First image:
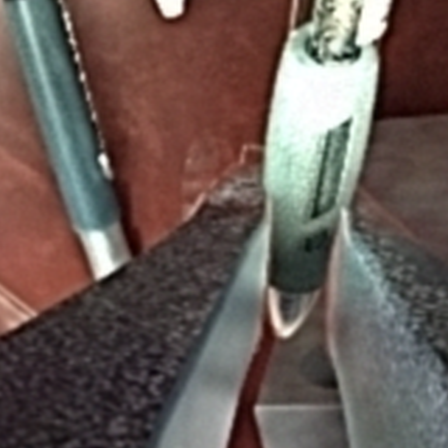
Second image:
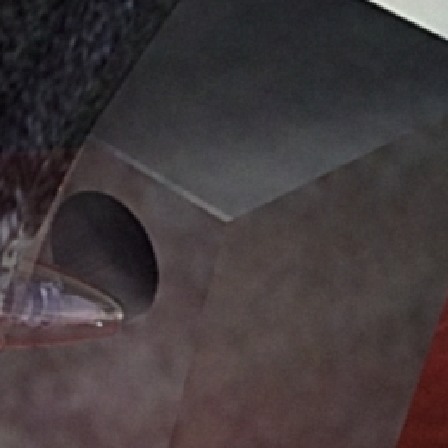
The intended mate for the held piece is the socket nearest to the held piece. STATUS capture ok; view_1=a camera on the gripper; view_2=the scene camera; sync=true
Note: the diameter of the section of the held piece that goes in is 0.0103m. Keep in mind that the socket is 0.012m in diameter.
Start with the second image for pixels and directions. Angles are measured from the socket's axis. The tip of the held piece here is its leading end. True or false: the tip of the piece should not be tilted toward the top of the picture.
False

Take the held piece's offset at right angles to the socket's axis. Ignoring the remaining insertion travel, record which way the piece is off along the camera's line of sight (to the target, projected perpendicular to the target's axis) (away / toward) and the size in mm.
Toward, 5.5 mm

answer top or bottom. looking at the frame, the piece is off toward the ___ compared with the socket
bottom

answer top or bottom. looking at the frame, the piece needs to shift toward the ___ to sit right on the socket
top
